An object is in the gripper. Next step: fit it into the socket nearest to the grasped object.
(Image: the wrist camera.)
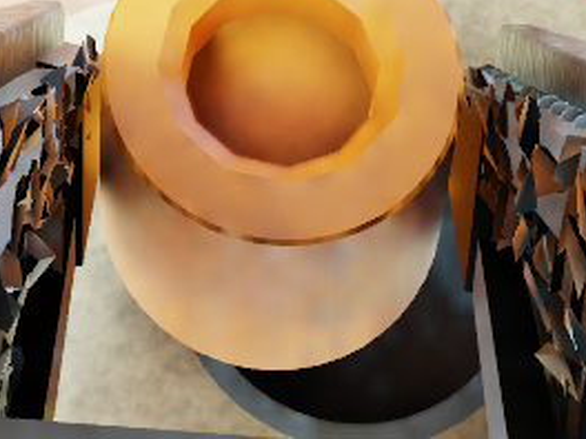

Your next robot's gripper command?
Swing the object's upper end 9° left and 7° farther from the camera, pivoting on its lower end. Shift the object 5 mm right and 3 mm closer to the camera. Then guide it straight in.
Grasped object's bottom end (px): (268,186)
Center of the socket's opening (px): (351,244)
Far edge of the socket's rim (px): (295,102)
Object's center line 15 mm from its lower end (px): (274,126)
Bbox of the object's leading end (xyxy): [99, 29, 441, 370]
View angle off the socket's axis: 19°
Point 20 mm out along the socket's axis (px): (325,163)
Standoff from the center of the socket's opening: 13 mm
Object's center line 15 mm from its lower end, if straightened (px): (238,116)
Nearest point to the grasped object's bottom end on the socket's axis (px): (334,194)
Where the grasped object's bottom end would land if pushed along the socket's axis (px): (290,237)
